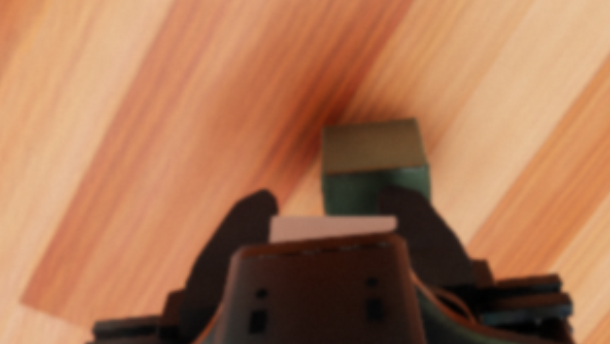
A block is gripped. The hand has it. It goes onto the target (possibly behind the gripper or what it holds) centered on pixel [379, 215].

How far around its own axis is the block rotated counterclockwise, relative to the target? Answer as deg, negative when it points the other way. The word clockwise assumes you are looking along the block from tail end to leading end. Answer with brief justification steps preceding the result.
Across its leading end, its midline runs from (270, 263) to (391, 264)
Matched to the target, that would run from (271, 270) to (391, 257)
So it's rolled about 8° clockwise
Final answer: -8

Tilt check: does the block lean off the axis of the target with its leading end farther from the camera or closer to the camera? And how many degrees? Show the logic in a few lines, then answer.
If it were straight, the block would be seen about 38° from end-on
It's seen about 39° from end-on
Its tail end leans 39 - 38 = 1° farther from the camera, so its leading end points closer to the camera
Final answer: Closer, 1 degree

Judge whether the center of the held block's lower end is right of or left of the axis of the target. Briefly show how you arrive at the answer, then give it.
Leading end at (331, 264), target at (379, 215)
Gap along the axis ≈ 19.6 mm
Pushed straight on, it lands at (331, 217)
Its miss has a component of 47.6 px left
Scale that way ≈ 3.64 px/mm
Offset = 47.6 / 3.64 = 13.1 mm
Final answer: Left

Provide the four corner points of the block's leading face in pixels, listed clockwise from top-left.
(271, 213), (396, 214), (387, 310), (270, 311)

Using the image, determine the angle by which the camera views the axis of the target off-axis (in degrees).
35 degrees

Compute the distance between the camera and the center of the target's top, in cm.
19.4 cm

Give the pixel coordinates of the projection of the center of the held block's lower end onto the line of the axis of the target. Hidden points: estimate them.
(384, 261)
